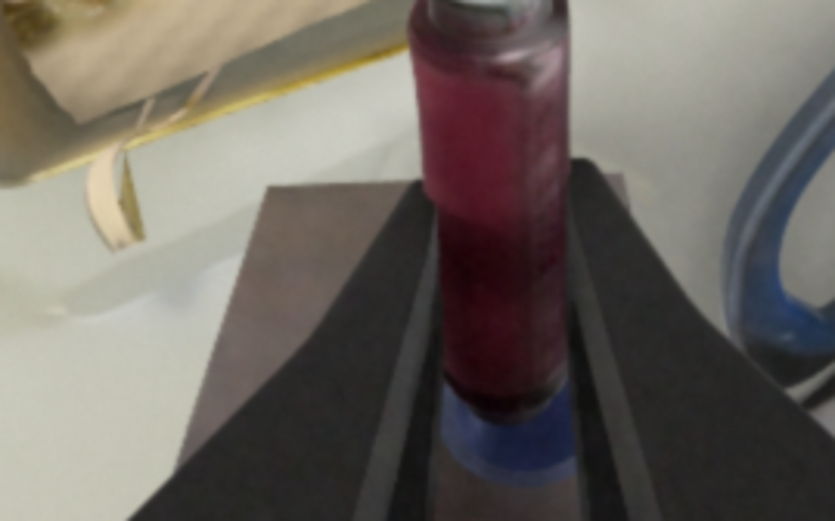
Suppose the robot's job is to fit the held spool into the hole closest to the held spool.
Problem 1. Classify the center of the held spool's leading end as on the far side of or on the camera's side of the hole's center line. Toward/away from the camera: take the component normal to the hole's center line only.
Far side
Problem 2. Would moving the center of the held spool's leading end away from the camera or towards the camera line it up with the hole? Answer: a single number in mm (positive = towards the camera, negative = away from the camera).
+2.6
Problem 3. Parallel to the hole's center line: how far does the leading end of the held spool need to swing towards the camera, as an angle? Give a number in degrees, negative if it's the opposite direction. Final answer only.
+4
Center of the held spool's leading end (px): [507, 385]
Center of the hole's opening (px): [525, 407]
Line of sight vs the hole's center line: 41°
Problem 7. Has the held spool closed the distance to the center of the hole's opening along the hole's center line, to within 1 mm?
Yes
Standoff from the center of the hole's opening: 1.0 mm
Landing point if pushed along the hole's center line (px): [507, 391]
